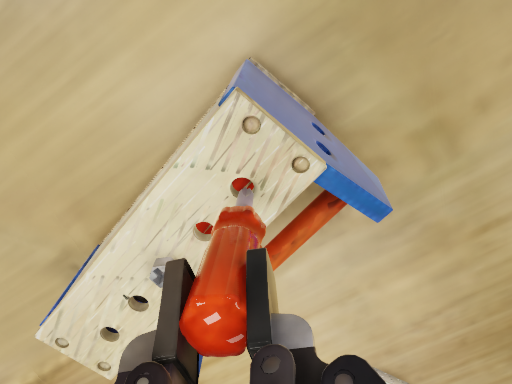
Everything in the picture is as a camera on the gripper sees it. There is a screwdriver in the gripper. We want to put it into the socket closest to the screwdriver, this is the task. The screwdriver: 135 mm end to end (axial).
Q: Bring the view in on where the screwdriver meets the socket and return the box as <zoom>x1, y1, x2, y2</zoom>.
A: <zoom>190, 150, 290, 250</zoom>
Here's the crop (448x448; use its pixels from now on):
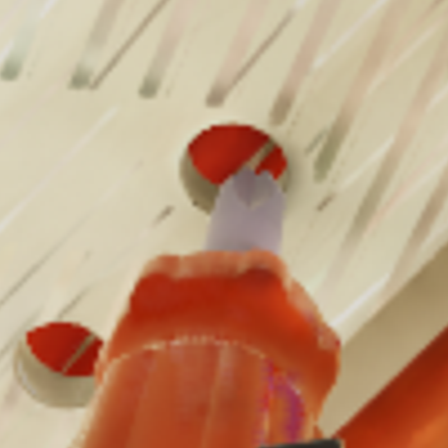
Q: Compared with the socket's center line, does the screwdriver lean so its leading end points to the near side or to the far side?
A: Far side
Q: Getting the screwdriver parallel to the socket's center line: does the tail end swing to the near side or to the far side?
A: Far side
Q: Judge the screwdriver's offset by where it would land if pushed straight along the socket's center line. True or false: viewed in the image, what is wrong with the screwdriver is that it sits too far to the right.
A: True
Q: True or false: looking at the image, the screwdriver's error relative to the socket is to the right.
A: True
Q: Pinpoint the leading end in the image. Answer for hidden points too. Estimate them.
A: (255, 183)
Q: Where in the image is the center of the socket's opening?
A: (233, 172)
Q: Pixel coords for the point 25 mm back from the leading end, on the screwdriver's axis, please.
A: (242, 248)
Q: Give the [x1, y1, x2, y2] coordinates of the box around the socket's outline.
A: [180, 123, 287, 220]
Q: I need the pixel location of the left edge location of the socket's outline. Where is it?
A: (180, 162)
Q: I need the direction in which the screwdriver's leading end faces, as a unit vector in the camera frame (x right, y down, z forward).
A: [0.04, -0.32, 0.94]
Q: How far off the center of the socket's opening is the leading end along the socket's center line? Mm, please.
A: 2.1 mm
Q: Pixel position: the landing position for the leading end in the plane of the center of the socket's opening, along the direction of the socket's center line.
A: (256, 176)
